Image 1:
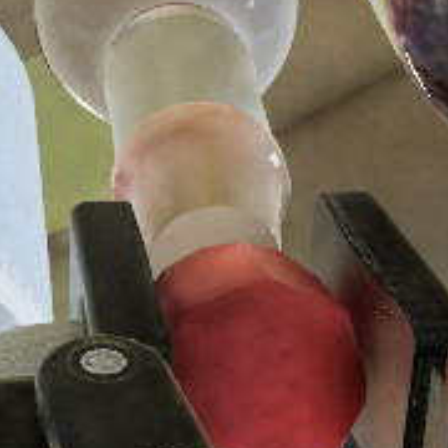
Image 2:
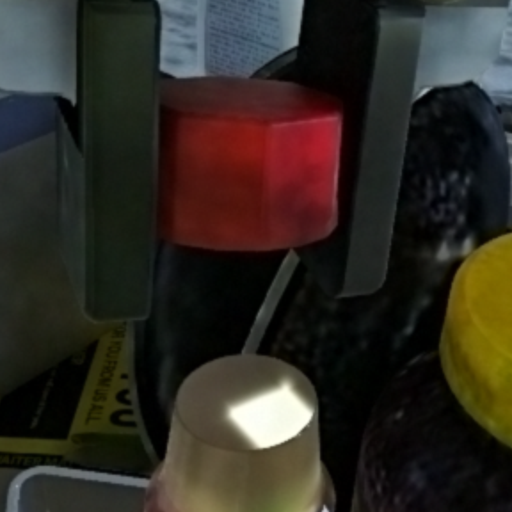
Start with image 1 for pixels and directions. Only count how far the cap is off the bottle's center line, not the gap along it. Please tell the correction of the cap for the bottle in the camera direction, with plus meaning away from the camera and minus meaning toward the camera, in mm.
+5.3 mm
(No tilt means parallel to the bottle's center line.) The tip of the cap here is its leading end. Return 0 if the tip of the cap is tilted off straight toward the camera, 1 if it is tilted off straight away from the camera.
1
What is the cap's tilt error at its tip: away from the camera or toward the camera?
The tip is off by 13° away from the camera.
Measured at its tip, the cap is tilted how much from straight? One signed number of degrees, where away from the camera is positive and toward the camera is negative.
+13°
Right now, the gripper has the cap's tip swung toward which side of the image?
Left
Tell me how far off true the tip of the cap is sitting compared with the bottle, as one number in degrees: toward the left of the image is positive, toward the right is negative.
8°
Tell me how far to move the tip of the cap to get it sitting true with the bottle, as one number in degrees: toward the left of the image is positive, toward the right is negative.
-8°
